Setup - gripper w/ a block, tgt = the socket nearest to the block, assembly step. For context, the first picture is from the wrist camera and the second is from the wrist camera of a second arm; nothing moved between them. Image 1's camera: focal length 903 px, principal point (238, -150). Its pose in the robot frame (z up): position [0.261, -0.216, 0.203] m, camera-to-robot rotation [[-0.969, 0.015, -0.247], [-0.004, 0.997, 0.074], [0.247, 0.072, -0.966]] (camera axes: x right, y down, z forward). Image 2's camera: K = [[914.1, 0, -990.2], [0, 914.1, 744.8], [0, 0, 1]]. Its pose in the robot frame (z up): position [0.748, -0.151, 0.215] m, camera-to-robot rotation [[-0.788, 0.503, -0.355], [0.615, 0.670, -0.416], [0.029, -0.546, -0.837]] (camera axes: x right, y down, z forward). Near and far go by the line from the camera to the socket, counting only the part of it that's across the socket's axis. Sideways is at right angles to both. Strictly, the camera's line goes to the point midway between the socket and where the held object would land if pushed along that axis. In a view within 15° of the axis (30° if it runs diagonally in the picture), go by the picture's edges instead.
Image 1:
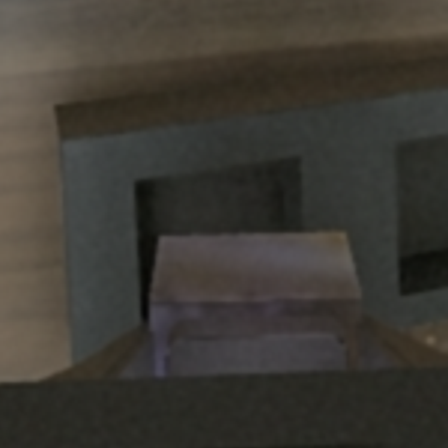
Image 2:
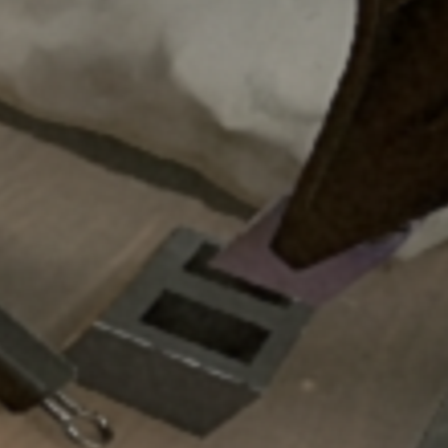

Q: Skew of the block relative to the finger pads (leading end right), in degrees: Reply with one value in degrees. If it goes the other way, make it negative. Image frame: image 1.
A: 0

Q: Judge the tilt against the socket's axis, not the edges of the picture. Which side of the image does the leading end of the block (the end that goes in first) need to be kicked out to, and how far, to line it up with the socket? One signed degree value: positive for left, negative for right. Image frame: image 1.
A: 13°

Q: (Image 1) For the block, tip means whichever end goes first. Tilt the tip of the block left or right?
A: Left
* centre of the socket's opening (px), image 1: (222, 249)
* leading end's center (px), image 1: (254, 321)
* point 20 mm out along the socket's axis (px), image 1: (248, 306)
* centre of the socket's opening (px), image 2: (205, 325)
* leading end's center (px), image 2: (286, 259)
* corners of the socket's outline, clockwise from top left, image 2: (164, 288), (273, 330), (249, 366), (137, 321)
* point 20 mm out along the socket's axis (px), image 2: (271, 270)
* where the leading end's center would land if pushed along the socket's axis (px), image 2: (206, 326)
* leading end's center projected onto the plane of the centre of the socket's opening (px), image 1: (222, 251)
